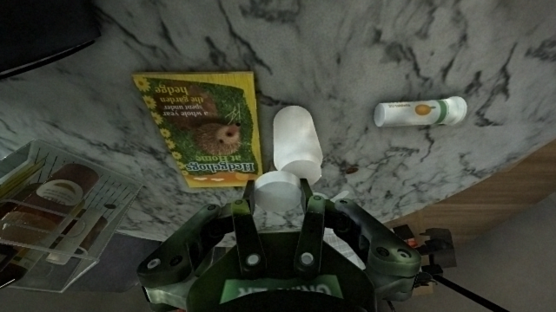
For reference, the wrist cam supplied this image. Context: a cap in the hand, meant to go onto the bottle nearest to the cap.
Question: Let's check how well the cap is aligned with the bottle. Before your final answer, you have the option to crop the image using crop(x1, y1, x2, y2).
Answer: crop(200, 100, 360, 260)
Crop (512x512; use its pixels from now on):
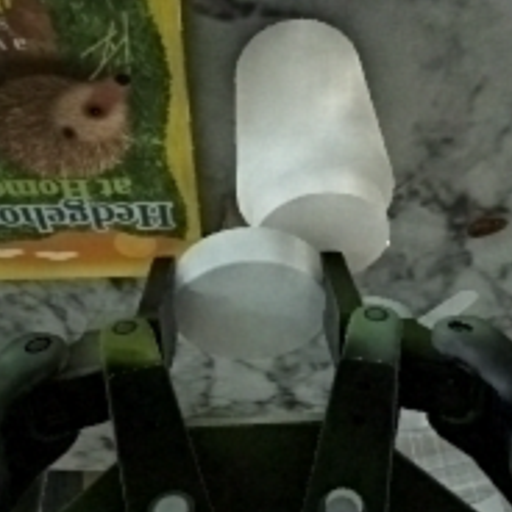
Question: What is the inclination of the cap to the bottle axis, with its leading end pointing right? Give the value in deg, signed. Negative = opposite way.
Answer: -1
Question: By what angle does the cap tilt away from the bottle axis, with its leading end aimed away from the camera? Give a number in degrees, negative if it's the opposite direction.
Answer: 4
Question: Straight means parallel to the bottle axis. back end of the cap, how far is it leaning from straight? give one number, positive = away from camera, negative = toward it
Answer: -4°
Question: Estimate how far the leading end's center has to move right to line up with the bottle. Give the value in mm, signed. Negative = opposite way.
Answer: 23
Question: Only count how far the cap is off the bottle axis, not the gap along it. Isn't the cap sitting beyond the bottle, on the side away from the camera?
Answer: Yes
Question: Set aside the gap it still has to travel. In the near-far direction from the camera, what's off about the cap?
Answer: It's too far from the camera.
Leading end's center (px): (250, 281)
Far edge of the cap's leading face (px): (256, 327)
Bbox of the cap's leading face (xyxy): [173, 226, 325, 327]
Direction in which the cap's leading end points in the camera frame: [-0.03, -0.63, 0.77]
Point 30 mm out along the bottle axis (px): (334, 325)
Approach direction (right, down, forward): [-0.02, -0.68, 0.73]
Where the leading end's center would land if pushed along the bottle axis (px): (249, 268)
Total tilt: 4°
